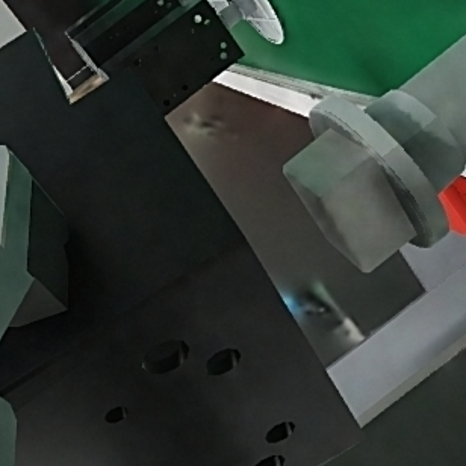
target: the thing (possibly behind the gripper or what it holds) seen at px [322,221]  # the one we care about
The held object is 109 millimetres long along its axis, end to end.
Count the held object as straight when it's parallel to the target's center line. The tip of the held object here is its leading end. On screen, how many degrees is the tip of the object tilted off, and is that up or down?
5°, down
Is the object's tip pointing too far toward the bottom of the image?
Yes
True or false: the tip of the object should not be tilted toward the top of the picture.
False
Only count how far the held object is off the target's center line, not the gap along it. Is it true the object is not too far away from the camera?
No
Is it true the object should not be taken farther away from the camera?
Yes
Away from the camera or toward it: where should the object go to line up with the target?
Toward it
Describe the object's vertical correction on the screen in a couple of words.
Move it down
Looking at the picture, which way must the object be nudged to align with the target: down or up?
Down
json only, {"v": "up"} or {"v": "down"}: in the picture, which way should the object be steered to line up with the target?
{"v": "down"}
